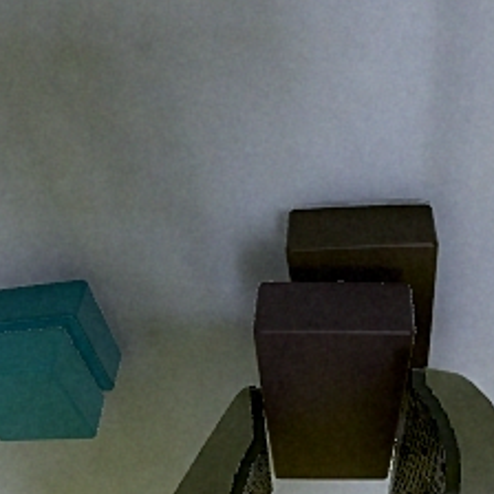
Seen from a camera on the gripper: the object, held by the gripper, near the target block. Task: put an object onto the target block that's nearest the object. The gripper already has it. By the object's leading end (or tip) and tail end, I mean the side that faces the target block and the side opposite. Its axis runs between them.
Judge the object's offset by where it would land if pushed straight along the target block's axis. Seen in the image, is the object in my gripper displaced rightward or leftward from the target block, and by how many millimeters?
Leftward, 8 mm
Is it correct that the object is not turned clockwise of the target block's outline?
No
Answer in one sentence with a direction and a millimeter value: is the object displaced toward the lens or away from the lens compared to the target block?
It is displaced 4 mm away from the lens.
